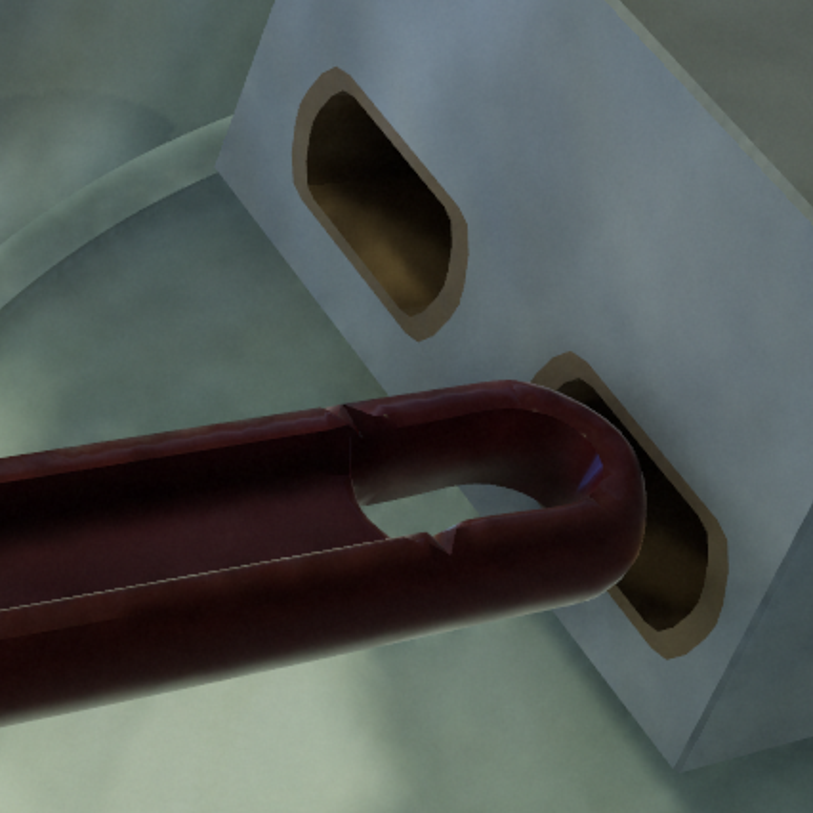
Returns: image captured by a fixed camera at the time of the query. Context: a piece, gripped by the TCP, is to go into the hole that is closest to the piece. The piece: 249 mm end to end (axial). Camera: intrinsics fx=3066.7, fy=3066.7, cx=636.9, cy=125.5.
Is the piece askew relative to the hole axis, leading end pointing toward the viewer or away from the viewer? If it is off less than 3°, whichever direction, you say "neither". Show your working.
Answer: If it were straight, the piece would be seen about 51° from end-on
It's seen about 52° from end-on
Its tail end leans 52 - 51 = 1° away from the viewer, so its leading end points toward the viewer
Answer: neither

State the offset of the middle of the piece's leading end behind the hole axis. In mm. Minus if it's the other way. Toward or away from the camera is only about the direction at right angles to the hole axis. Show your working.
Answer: Leading end at [622, 474], hole at [618, 503]
Gap along the axis ≈ 2.6 mm
Pushed straight in, it lands at [647, 469]
Its miss has a component of 35.3 px toward the viewer
Scale that way ≈ 8.0 px/mm
Offset = 35.3 / 8.0 = 4.4 mm
Answer: -4.4

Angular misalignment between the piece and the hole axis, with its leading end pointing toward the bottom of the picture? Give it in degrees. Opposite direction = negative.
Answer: 0

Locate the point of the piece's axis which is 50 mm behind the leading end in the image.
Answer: [51, 577]

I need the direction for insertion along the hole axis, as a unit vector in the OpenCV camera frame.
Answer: [0.76, -0.07, 0.65]

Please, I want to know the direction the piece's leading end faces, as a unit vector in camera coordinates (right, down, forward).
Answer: [0.77, -0.07, 0.63]

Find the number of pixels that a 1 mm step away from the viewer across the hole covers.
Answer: 7.9

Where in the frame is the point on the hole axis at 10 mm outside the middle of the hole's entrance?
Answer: [520, 522]
